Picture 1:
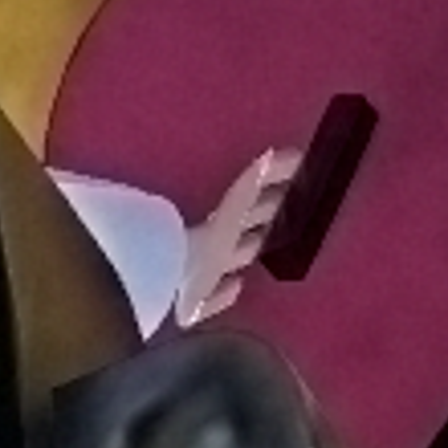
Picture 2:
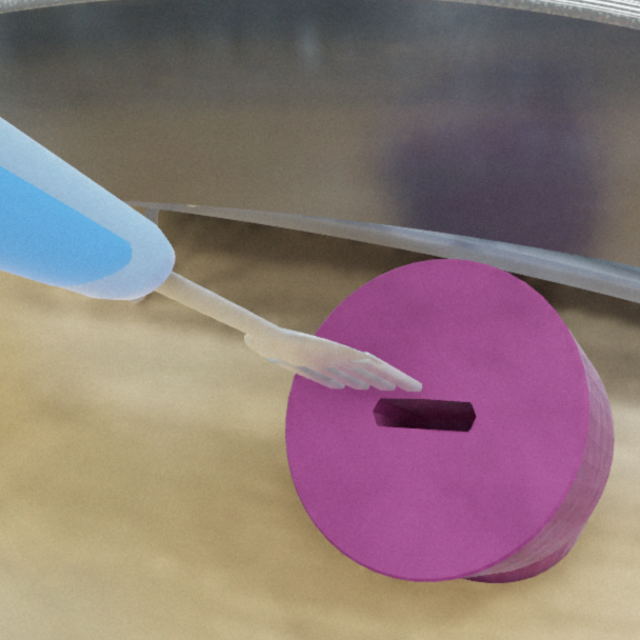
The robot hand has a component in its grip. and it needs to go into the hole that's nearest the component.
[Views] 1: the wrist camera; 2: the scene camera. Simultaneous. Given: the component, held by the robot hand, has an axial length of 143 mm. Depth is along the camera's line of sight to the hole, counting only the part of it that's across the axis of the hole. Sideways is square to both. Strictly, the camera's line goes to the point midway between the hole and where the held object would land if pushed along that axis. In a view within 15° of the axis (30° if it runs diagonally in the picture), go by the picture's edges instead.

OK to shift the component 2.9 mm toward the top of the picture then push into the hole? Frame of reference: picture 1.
Yes. It's already straight, so go ahead.
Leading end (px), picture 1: (262, 225)
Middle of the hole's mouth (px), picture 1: (319, 186)
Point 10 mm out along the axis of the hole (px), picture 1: (304, 190)
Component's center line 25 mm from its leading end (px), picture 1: (211, 244)
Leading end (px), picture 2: (375, 386)
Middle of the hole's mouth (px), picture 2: (422, 413)
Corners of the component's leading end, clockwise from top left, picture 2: (331, 380), (423, 383), (422, 392), (330, 389)
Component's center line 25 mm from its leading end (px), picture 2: (297, 348)
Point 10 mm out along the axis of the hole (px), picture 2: (402, 405)
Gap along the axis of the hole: 28.0 mm
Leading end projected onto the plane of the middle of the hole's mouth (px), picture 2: (437, 414)
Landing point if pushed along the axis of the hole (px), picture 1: (307, 212)
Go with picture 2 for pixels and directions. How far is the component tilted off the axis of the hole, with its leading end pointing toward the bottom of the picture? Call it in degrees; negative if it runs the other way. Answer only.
1
